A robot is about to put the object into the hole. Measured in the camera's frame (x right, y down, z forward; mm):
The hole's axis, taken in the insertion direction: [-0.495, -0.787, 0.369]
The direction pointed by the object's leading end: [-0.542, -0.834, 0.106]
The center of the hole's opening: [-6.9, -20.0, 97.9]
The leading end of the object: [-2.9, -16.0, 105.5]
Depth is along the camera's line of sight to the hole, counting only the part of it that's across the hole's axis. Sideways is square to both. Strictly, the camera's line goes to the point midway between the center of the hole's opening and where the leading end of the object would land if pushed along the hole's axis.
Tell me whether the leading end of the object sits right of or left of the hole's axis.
right
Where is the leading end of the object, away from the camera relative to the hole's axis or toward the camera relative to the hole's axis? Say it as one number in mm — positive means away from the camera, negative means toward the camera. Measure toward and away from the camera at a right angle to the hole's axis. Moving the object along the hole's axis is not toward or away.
+9.2
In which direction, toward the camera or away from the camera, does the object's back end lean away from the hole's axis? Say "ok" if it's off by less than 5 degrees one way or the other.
away
